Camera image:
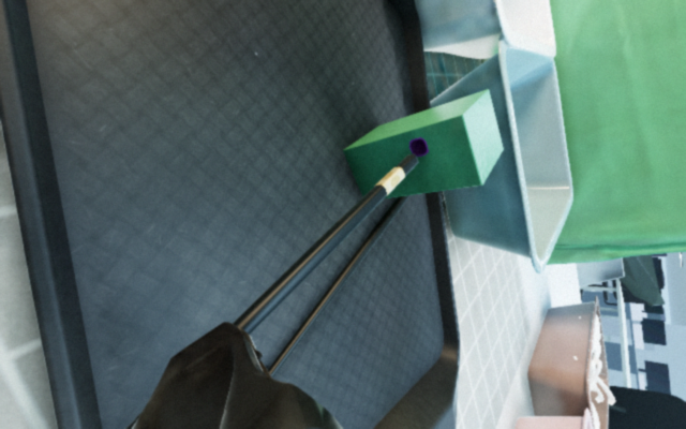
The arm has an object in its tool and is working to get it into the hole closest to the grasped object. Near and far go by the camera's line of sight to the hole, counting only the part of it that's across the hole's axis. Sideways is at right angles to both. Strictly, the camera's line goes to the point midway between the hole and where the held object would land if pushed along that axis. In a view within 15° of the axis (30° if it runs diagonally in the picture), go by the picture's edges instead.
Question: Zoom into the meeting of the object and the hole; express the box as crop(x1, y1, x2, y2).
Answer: crop(350, 100, 460, 210)
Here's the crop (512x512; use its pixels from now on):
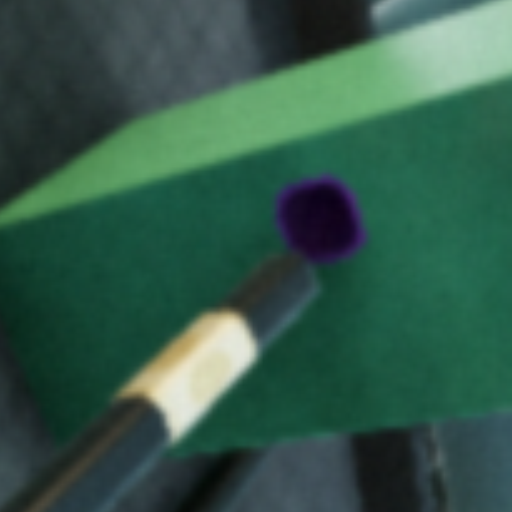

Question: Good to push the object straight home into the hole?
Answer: No. Swing the object's rear end 5° nearer to the camera, pivoting on its leading end. Move the object 2.8 mm toward the top of the picture. Then slide it straight in.

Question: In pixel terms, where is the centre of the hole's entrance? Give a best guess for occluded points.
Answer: [318, 221]

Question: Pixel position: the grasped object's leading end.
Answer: [291, 275]

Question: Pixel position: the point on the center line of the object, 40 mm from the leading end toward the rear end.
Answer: [127, 436]

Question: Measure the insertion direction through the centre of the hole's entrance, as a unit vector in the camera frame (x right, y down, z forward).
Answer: [0.56, -0.51, 0.66]

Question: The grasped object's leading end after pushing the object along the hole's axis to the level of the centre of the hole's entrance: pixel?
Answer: [335, 233]
